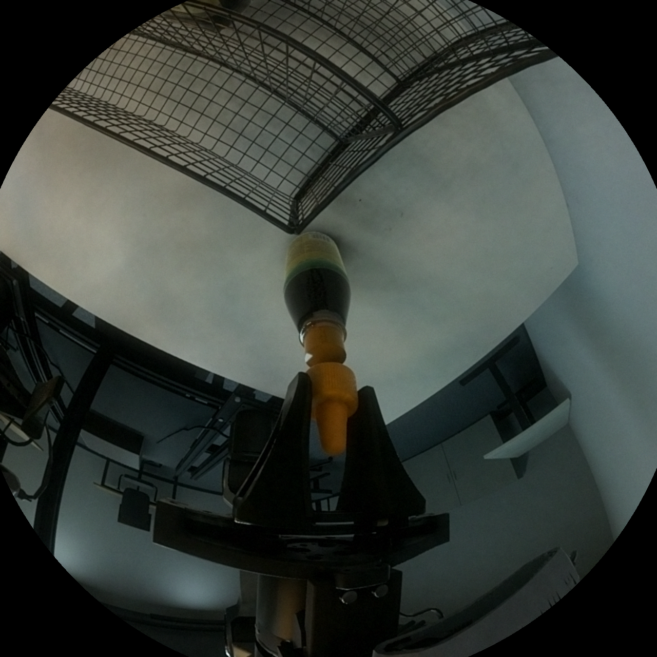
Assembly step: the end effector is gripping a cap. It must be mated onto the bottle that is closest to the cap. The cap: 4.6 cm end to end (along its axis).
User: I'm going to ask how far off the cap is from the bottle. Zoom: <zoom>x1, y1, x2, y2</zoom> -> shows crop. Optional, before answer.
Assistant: <zoom>270, 310, 440, 480</zoom>
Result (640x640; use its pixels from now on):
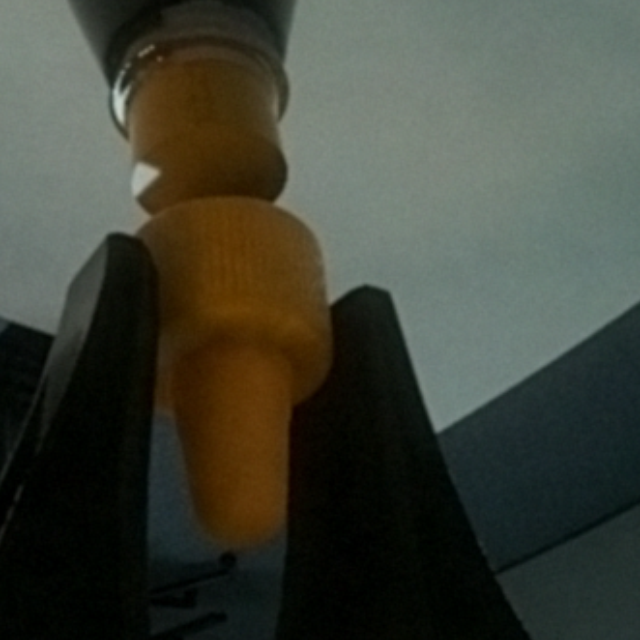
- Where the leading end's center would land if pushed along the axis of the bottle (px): [212, 199]
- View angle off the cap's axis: 50 deg
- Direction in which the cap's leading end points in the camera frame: [-0.06, -0.61, 0.79]
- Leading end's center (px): [221, 265]
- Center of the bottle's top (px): [210, 181]
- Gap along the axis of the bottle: 13.6 mm
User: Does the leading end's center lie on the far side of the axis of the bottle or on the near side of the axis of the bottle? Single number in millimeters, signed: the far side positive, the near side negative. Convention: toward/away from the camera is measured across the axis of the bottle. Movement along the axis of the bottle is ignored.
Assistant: 4.5
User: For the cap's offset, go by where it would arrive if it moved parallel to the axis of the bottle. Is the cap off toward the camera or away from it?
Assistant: away
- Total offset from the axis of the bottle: 4.5 mm
